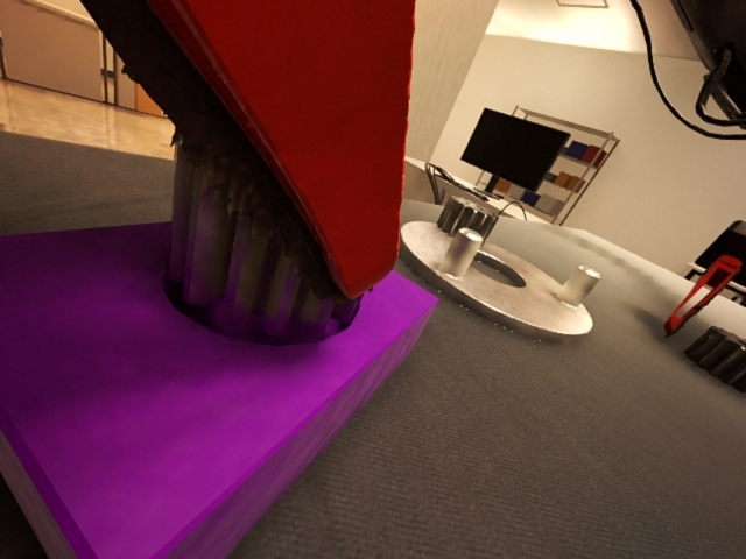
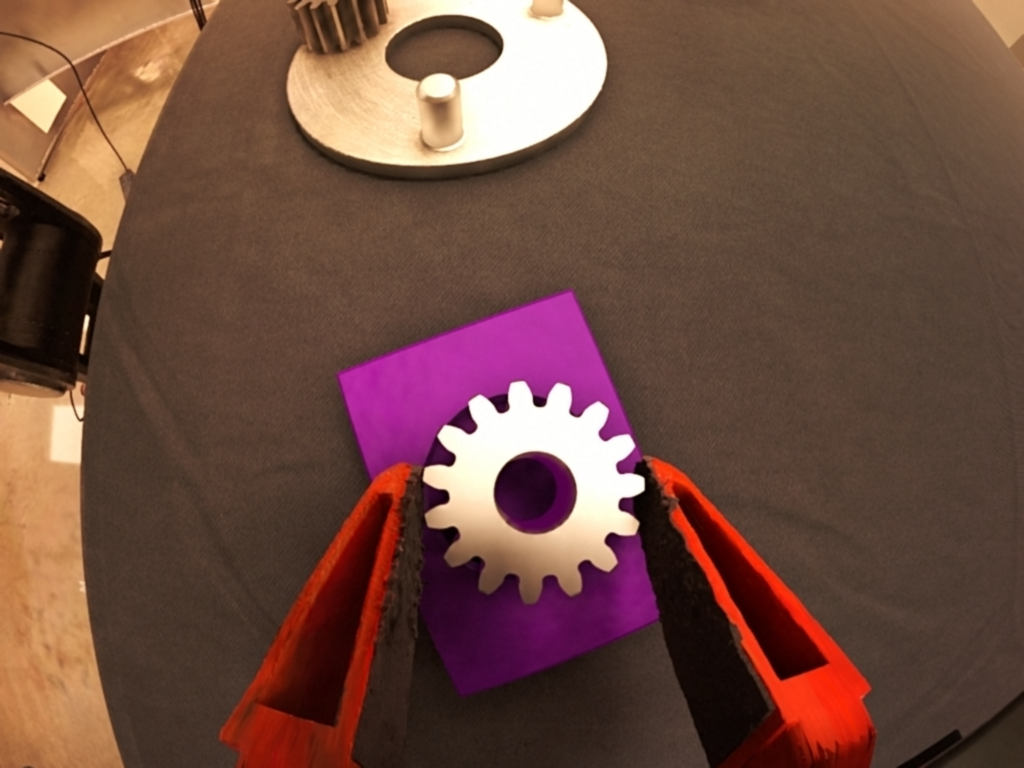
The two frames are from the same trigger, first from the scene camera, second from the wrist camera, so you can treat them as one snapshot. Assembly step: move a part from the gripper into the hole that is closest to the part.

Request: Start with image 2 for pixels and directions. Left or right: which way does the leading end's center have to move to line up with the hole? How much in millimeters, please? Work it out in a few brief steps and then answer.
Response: Leading end at (525, 489), hole at (515, 486)
Gap along the axis ≈ 2.5 mm
Pushed straight in, it lands at (524, 488)
Its miss has a component of 8.7 px right
Scale that way ≈ 4.13 px/mm
Offset = 8.7 / 4.13 = 2.1 mm
=> Left, 2.1 mm
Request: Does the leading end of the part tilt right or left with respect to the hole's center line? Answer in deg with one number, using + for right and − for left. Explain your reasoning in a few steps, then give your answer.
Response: Leading end at (525, 489)
20 mm back along its center line: (532, 491)
If it were straight, that would be at (532, 491)
The difference has a component of 0.6 px right
At about 5.12 px/mm, that's 0.6 / 5.12 = 0.1 mm
Its back end leans asin(0.1 / 20) = 0° that way
=> 0
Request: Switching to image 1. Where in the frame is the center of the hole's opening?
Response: (271, 278)
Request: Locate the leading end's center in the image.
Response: (275, 275)
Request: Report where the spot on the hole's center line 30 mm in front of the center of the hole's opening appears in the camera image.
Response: (301, 157)
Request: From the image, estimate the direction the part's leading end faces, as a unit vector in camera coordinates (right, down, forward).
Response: [-0.35, 0.82, 0.45]
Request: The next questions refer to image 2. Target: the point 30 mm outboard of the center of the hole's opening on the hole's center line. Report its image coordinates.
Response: (524, 490)
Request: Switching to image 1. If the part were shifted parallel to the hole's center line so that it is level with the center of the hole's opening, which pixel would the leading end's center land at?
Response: (273, 283)
